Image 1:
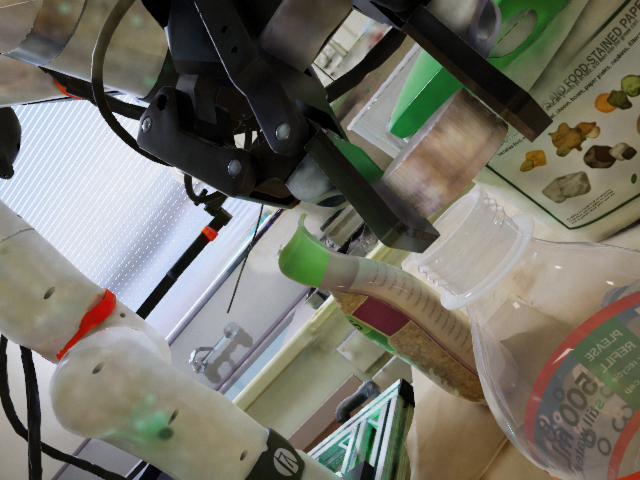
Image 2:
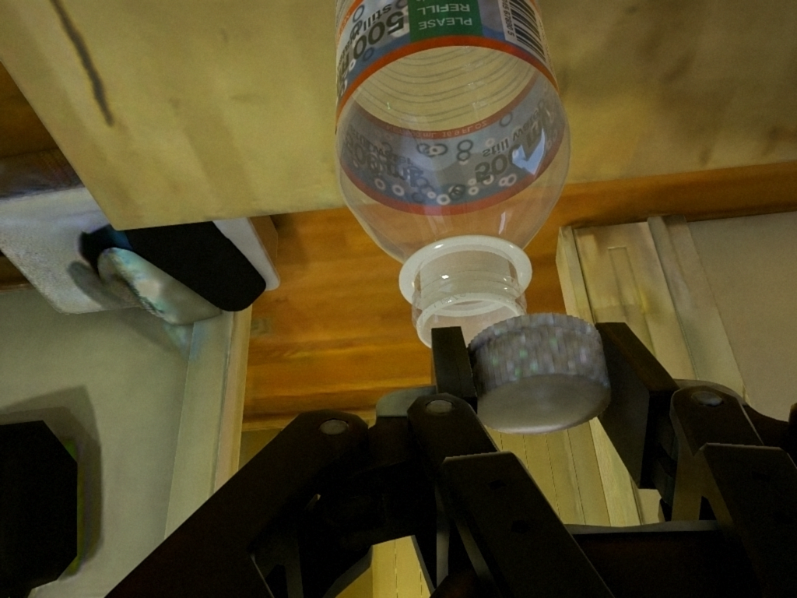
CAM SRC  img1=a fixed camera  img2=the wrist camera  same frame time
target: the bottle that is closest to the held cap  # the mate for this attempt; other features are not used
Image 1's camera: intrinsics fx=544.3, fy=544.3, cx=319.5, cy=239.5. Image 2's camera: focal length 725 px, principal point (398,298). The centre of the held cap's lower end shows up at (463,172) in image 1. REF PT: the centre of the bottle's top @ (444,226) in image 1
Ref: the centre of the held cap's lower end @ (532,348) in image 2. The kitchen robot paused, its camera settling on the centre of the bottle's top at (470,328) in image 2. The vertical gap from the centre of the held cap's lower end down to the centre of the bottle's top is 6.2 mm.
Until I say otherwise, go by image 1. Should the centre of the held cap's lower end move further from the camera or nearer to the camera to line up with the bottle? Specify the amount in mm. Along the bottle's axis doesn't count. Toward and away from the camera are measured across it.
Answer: 1.8 mm further
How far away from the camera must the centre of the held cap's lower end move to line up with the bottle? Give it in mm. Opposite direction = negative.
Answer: 1.8
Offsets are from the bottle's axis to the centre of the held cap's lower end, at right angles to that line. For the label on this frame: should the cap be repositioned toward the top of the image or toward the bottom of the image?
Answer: Bottom
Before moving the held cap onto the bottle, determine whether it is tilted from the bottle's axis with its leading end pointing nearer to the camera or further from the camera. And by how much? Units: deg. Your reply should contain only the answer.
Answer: 0°
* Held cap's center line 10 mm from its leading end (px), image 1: (433,146)
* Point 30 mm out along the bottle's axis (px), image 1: (357,150)
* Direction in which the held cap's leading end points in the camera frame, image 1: [0.76, 0.64, 0.07]
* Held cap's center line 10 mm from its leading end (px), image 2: (538,388)
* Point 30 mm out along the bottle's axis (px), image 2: (484,450)
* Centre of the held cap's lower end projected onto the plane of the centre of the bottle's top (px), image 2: (528,325)
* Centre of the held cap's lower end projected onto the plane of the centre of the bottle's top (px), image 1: (481,188)
